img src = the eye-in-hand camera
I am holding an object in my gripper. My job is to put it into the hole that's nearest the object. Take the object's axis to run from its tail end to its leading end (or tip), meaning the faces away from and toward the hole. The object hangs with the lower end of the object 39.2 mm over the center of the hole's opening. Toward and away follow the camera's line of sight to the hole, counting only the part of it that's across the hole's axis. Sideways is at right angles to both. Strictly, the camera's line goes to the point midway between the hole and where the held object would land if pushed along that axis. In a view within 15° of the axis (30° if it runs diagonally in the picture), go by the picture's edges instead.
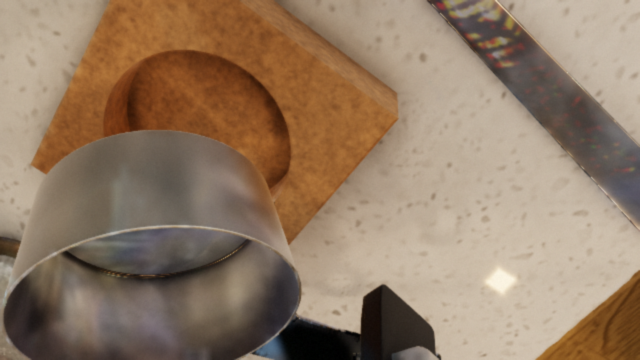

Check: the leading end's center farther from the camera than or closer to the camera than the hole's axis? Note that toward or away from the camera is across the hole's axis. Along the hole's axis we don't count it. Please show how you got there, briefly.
Leading end at x=159, y=211, hole at x=197, y=146
Gap along the axis ≈ 39.2 mm
Pushed straight in, it lands at x=209, y=143
Its miss has a component of 9.3 px closer to the camera
Scale that way ≈ 2.93 px/mm
Offset = 9.3 / 2.93 = 3.2 mm
Final answer: closer
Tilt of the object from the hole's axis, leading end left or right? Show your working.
Leading end at x=159, y=211
20 mm back along its center line: x=161, y=285
If it were straight, that would be at x=121, y=264
The difference has a component of 45.7 px right
At about 5.05 px/mm, that's 45.7 / 5.05 = 9.0 mm
Its tail end leans asin(9.0 / 20) = 27° that way, so its leading end points left
Final answer: left
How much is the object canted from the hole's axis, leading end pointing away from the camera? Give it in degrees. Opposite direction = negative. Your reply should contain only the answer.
-4
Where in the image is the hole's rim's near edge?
x=251, y=73
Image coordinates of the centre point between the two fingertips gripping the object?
x=366, y=333
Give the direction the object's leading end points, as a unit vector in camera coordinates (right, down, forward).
[-0.22, -0.71, 0.66]
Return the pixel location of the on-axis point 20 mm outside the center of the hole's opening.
x=173, y=177
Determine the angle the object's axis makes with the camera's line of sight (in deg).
49 degrees
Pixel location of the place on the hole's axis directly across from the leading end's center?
x=144, y=214
